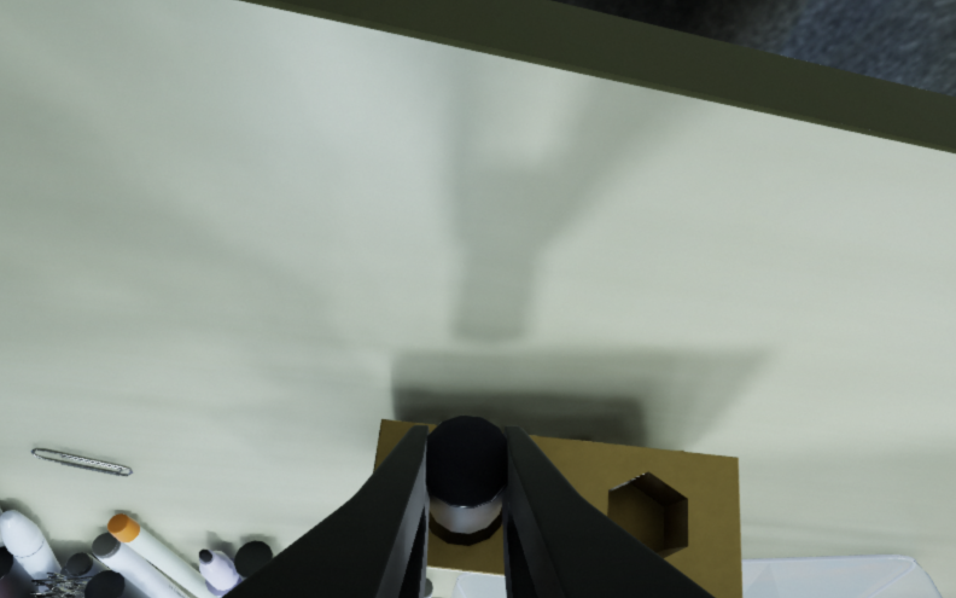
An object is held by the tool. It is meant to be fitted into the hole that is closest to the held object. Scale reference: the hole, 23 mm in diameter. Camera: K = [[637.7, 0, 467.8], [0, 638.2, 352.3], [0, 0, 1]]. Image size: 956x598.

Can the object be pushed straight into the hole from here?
Yes. It's lined up and straight, so push it straight in.
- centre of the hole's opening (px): (463, 497)
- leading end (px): (464, 493)
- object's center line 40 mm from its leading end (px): (466, 463)
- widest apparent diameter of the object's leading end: 81 px
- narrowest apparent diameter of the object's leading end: 78 px
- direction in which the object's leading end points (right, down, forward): [-0.01, 0.33, 0.94]
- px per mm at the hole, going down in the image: 4.2
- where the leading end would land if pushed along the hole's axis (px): (465, 497)
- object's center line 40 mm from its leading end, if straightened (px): (464, 464)
